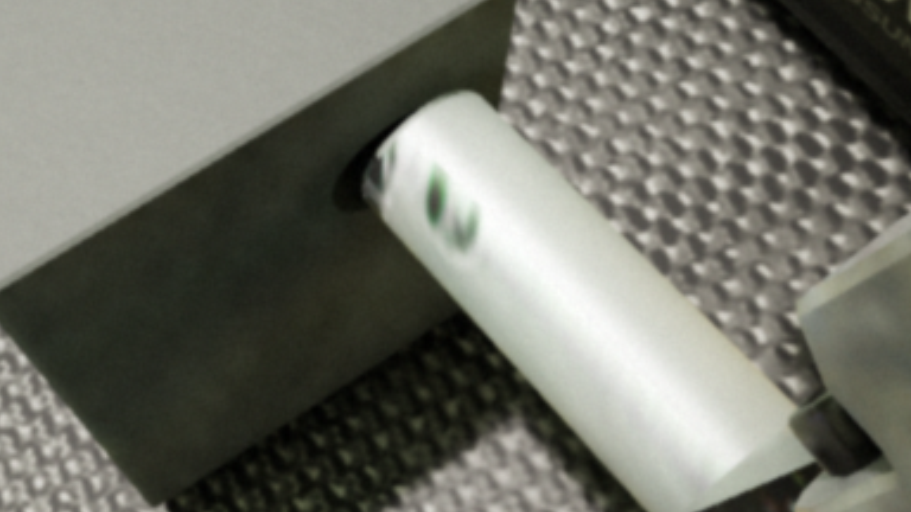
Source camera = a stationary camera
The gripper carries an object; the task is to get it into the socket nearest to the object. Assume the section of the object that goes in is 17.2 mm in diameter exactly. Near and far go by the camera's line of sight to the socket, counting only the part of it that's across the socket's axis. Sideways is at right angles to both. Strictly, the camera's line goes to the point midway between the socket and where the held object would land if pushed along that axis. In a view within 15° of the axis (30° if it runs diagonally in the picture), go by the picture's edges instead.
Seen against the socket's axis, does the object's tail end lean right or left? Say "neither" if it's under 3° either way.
right
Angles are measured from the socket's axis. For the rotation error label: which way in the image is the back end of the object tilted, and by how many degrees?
Right, 4.5°
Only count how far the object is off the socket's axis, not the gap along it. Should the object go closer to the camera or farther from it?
Farther
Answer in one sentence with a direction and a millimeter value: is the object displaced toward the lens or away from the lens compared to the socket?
It is displaced 4 mm toward the lens.
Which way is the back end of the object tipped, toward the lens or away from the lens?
Away from the lens
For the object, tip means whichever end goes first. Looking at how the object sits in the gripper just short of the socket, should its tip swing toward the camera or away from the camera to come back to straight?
Its tip should swing 2.7° away from the camera.
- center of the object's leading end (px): (417, 143)
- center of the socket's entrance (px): (400, 157)
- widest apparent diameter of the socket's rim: 166 px
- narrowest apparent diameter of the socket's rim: 61 px
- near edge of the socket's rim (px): (379, 132)
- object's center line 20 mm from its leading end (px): (543, 275)
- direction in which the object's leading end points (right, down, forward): [-0.59, -0.68, 0.43]
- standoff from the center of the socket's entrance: 2 mm
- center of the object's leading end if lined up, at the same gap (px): (408, 167)
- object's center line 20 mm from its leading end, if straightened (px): (531, 283)
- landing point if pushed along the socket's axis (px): (408, 132)
